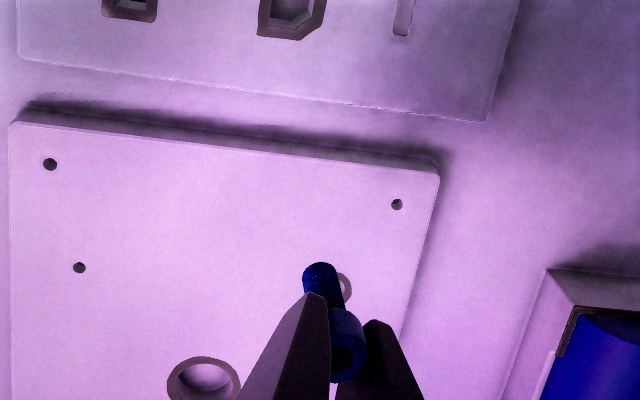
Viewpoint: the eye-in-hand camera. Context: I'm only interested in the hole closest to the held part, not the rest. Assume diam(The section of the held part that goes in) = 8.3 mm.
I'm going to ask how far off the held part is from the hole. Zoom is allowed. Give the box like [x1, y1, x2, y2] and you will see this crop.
[90, 40, 450, 400]
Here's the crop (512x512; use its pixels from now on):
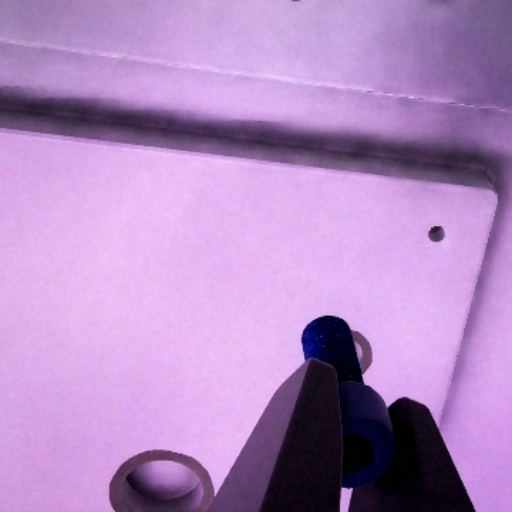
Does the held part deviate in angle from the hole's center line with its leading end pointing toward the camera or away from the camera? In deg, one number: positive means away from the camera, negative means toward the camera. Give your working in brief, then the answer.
If it were straight, the held part would be seen about 32° from end-on
It's seen about 35° from end-on
Its rear end leans 35 - 32 = 3° away from the camera, so its leading end points toward the camera
Final answer: -3
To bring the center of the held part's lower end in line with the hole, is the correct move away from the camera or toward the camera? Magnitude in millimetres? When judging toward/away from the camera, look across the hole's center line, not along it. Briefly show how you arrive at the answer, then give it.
Leading end at [325, 334], hole at [340, 356]
Gap along the axis ≈ 30.4 mm
Pushed straight in, it lands at [309, 251]
Its miss has a component of 108.8 px toward the camera
Scale that way ≈ 4.45 px/mm
Offset = 108.8 / 4.45 = 24.4 mm
Final answer: Away, 24.4 mm
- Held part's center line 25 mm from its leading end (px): [344, 436]
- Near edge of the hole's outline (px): [336, 337]
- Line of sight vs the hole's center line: 33°
